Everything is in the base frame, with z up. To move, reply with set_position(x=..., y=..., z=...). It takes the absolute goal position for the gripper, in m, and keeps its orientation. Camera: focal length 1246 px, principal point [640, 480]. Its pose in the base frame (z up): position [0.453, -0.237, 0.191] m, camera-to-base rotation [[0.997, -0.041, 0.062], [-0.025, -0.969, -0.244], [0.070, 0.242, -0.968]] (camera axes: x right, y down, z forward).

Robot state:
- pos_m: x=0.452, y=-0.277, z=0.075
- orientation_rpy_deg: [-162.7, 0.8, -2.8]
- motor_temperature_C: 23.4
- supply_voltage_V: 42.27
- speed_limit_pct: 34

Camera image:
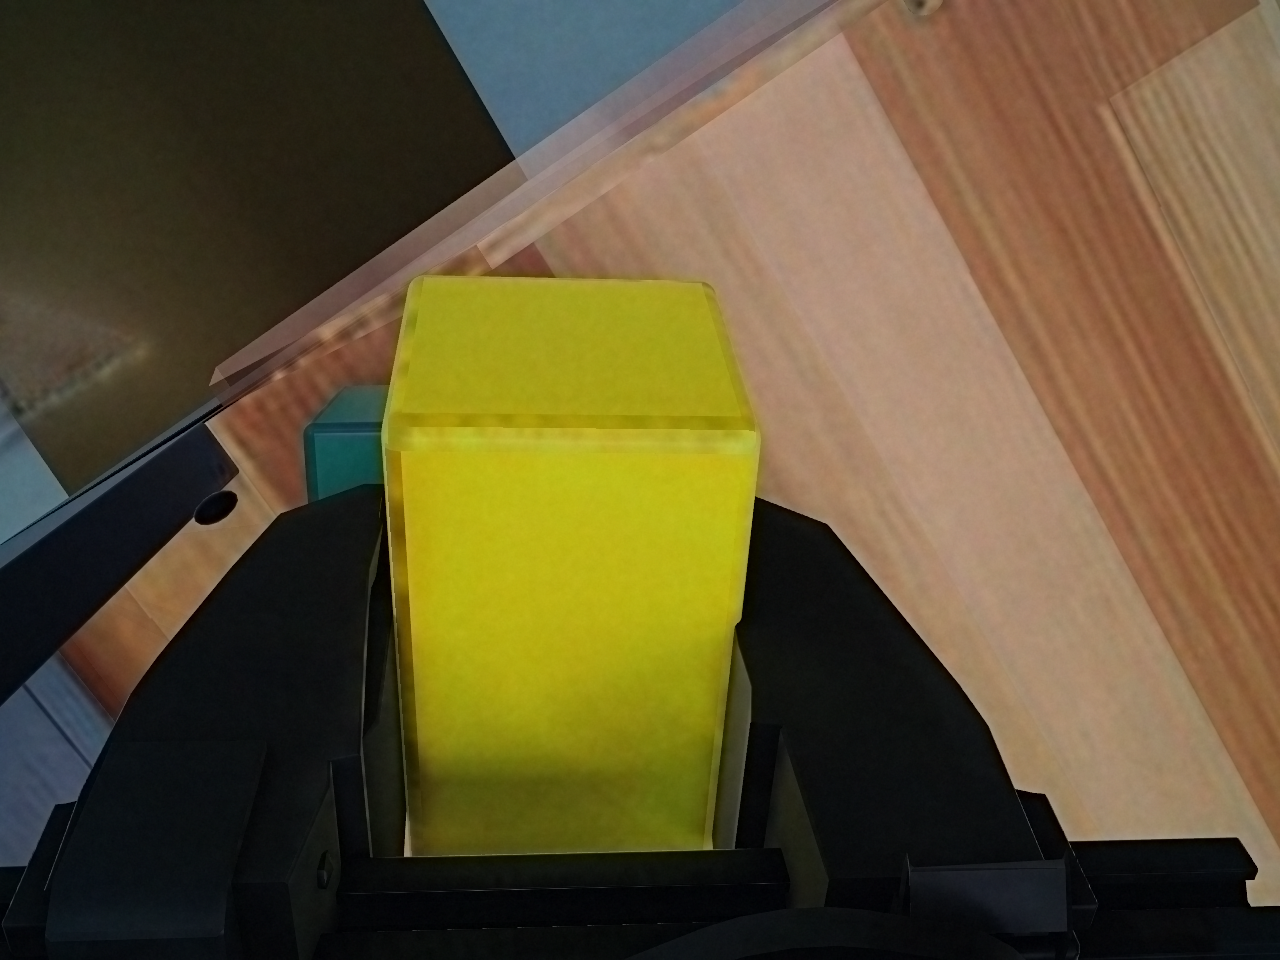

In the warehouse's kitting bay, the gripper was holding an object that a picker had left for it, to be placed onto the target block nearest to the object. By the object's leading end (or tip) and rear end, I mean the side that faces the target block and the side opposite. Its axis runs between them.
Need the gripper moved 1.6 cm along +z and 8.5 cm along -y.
set_position(x=0.452, y=-0.362, z=0.091)
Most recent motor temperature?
23.4 C
